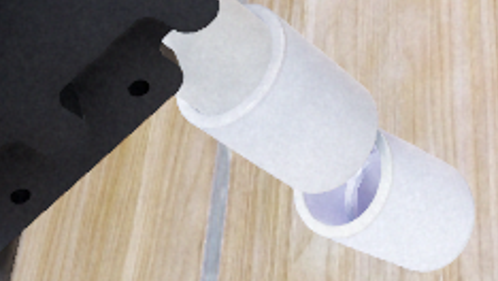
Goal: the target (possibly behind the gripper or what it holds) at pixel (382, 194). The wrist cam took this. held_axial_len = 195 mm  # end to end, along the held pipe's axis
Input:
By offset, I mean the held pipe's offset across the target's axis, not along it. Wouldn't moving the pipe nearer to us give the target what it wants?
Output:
Yes
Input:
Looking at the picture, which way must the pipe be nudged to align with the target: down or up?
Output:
Down
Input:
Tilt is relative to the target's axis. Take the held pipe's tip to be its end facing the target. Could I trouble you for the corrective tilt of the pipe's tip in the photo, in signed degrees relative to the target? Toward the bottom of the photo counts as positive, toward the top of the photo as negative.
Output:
-6.8°
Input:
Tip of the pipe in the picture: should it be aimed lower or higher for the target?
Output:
higher
